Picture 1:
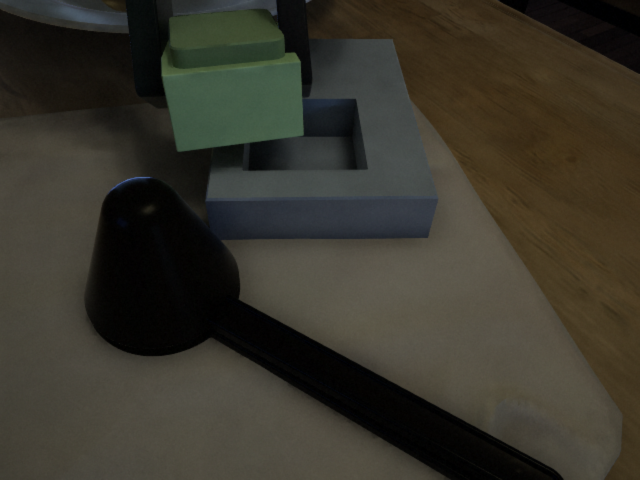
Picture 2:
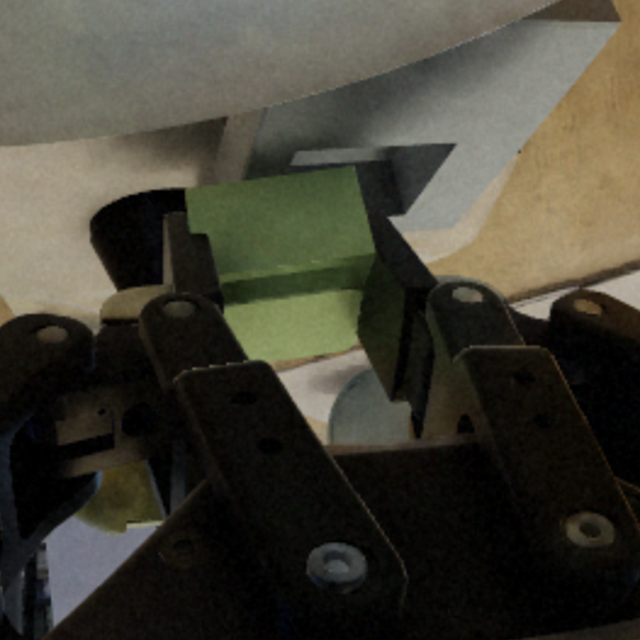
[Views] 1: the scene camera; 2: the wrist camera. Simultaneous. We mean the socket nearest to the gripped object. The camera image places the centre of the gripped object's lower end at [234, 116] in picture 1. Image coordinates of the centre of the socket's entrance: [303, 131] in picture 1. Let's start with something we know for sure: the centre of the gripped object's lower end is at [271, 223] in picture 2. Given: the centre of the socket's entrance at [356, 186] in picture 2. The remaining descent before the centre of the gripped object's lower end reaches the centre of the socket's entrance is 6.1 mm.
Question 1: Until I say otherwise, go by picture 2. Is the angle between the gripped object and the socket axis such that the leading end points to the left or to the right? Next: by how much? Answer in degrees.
1° left
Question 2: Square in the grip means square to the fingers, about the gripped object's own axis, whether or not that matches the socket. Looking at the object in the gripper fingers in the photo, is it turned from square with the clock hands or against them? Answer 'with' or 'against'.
against
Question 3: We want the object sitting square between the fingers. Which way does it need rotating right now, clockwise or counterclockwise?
It needs rotating clockwise, by 9°.
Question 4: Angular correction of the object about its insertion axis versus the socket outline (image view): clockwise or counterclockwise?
clockwise
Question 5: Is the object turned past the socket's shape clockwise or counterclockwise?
counterclockwise
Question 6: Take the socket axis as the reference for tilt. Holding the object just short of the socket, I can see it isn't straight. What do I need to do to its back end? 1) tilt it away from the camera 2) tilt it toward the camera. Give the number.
1
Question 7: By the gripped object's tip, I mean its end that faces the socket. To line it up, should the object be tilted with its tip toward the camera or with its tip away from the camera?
Tilt it 10° with its tip toward the camera.
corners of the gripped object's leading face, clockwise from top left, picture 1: [173, 100], [281, 87], [304, 136], [177, 152]
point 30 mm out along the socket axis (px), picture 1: [305, 30]
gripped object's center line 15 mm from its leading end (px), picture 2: [283, 289]
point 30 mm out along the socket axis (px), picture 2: [386, 325]
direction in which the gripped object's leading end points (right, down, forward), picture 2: [-0.07, -0.82, 0.57]
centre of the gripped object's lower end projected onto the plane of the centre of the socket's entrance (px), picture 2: [266, 195]
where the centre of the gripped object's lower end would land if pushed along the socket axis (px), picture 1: [236, 135]
